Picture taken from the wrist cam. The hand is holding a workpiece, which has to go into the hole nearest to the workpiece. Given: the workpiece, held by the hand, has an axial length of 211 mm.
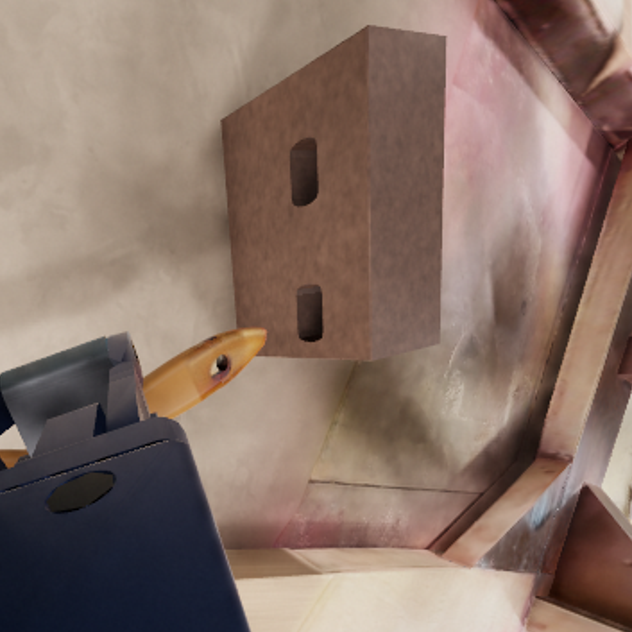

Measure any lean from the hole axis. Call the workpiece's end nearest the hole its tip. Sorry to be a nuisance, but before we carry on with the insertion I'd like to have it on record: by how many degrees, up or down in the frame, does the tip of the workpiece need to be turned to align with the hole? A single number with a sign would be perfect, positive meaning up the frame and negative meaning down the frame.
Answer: -15°
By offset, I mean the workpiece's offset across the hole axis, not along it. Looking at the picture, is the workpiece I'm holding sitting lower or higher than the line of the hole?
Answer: lower
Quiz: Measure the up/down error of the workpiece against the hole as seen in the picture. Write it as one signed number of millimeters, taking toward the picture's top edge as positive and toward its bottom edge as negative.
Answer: -4.0 mm
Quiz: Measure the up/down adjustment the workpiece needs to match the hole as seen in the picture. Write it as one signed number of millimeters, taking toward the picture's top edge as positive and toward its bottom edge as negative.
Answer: +4.0 mm
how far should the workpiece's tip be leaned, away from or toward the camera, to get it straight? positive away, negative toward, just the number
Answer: -7°
